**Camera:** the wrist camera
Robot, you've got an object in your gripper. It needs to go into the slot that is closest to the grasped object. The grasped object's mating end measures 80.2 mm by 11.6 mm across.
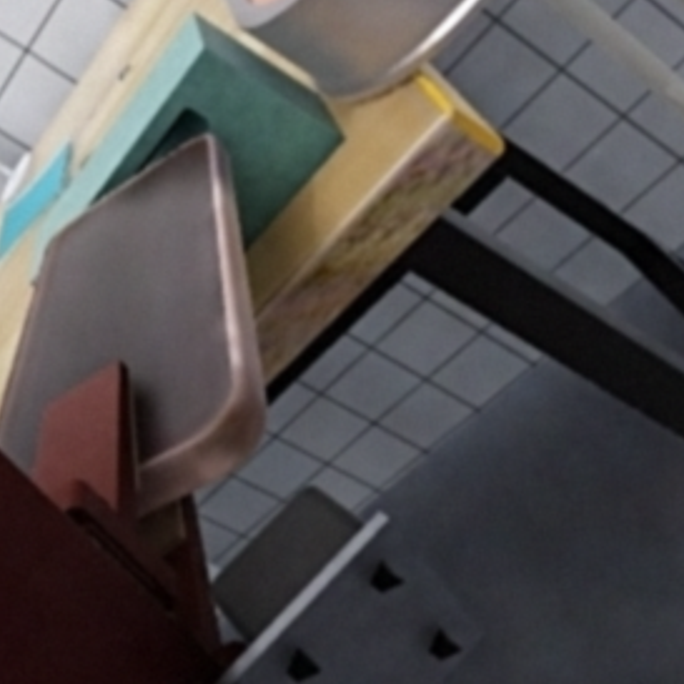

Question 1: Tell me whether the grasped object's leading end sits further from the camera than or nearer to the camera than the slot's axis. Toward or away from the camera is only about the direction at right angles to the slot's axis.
nearer
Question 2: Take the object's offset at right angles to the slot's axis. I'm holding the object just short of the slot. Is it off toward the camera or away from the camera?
It's off toward the camera.
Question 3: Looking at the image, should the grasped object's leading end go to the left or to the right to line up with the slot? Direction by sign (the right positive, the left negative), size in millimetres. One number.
1
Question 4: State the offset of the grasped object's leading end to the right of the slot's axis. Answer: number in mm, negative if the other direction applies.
-1
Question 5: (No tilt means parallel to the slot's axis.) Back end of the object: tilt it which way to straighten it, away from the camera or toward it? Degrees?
Away from the camera, 3.6°
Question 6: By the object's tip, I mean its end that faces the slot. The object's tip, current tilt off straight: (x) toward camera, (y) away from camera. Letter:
y
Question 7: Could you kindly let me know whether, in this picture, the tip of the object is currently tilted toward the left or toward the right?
The tip is tilted toward the right.
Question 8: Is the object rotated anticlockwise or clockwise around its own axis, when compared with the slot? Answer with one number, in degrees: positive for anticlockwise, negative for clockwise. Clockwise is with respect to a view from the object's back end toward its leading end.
-18.8
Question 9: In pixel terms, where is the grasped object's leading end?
[134, 191]
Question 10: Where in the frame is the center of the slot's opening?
[137, 196]
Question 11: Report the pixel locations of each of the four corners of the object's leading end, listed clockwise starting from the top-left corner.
[60, 225], [195, 133], [212, 155], [77, 244]
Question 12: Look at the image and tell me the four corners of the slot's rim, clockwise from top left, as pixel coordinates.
[185, 105], [213, 123], [95, 275], [69, 261]
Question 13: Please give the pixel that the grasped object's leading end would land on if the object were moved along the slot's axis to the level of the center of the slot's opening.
[134, 189]
